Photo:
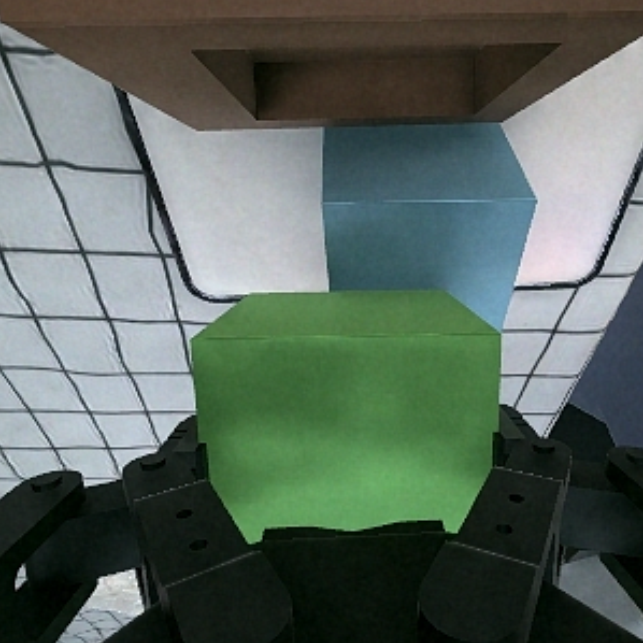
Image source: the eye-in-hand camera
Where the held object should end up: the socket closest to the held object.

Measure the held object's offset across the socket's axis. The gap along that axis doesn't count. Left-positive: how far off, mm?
9.2 mm

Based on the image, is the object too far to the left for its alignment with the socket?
Yes
